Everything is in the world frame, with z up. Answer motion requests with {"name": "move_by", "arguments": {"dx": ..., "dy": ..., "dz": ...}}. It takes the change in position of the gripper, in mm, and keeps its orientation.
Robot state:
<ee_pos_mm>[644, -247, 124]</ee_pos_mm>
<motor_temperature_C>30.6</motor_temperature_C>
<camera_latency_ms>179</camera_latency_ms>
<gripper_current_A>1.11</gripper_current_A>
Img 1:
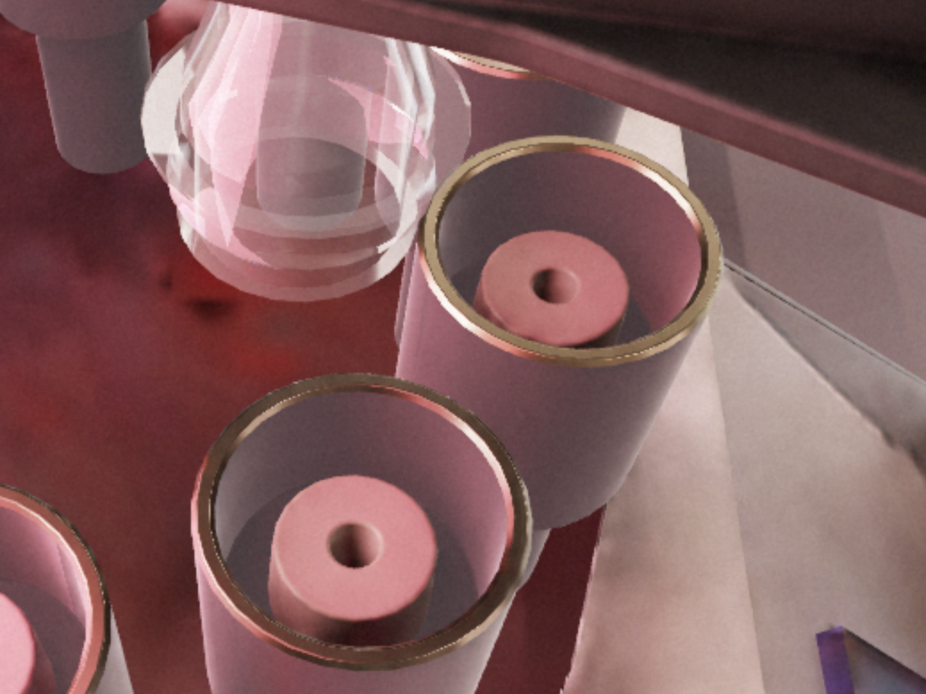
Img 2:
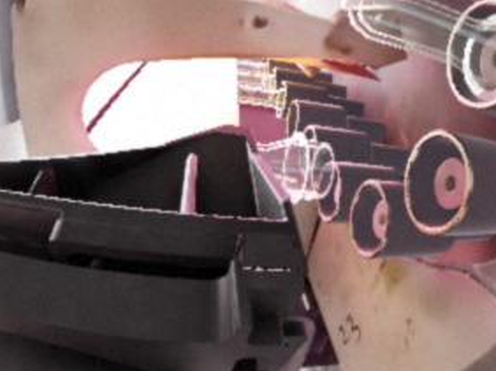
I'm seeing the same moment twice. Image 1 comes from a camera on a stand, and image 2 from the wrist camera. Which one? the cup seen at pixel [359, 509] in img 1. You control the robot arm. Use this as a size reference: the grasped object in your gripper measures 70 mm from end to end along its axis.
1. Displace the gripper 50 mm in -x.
{"name": "move_by", "arguments": {"dx": -50, "dy": 0, "dz": 0}}

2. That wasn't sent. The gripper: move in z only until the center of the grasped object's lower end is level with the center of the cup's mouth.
{"name": "move_by", "arguments": {"dx": 0, "dy": 0, "dz": -28}}

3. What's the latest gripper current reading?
1.11 A
